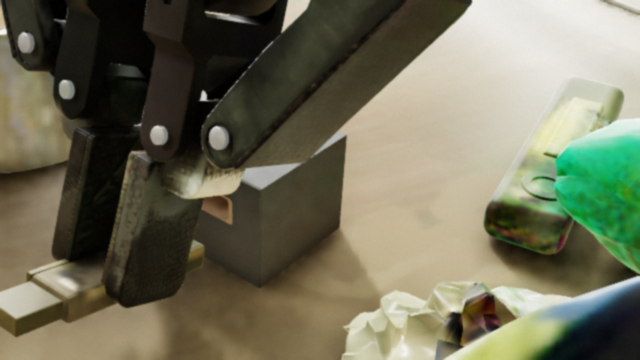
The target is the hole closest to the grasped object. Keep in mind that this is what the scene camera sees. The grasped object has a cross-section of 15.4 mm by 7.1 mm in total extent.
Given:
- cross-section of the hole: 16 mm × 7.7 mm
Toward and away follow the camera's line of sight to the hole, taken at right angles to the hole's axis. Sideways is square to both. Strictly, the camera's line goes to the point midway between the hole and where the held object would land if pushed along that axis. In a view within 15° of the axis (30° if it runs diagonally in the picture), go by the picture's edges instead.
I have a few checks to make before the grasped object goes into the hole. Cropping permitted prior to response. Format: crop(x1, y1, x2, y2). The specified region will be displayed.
crop(0, 0, 360, 360)
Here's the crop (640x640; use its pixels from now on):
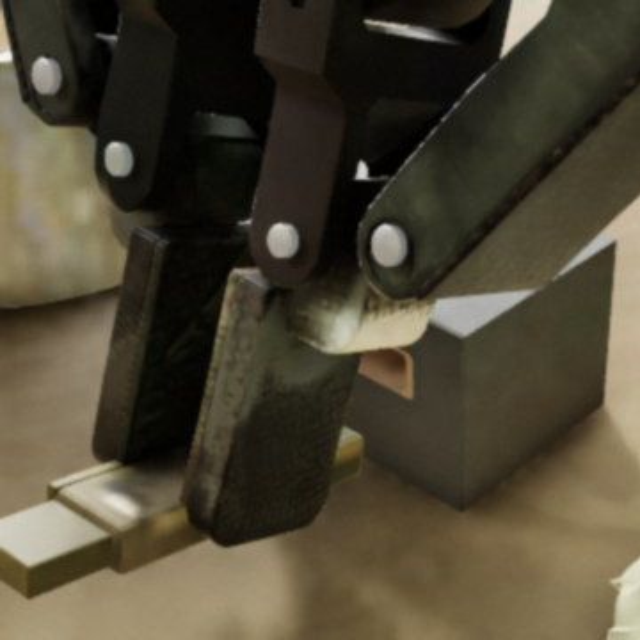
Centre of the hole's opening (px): [369, 355]
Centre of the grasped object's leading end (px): [328, 436]
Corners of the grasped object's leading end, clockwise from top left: [294, 397], [367, 433], [363, 476], [291, 438]
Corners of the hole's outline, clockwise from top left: [331, 316], [406, 354], [406, 394], [333, 355]
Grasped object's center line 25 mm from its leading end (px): [199, 485]
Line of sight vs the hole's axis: 54.6°
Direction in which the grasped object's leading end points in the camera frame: [0.58, -0.21, 0.79]
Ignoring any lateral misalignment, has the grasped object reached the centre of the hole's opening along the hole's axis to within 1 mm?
No
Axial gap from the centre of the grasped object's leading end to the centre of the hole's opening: 14.2 mm
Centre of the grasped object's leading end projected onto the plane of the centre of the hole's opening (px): [392, 394]
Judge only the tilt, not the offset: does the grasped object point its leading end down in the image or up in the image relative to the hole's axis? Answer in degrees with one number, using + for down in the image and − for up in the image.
+9.5
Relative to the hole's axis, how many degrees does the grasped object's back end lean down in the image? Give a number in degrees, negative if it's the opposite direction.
-9.5
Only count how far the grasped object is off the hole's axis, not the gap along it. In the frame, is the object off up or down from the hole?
down
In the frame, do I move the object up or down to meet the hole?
up
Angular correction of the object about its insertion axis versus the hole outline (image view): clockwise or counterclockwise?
clockwise
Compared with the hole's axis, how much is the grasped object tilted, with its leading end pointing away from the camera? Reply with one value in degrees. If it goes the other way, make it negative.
+9.3
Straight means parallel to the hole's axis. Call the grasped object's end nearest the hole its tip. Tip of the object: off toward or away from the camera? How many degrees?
Away, 9.3°
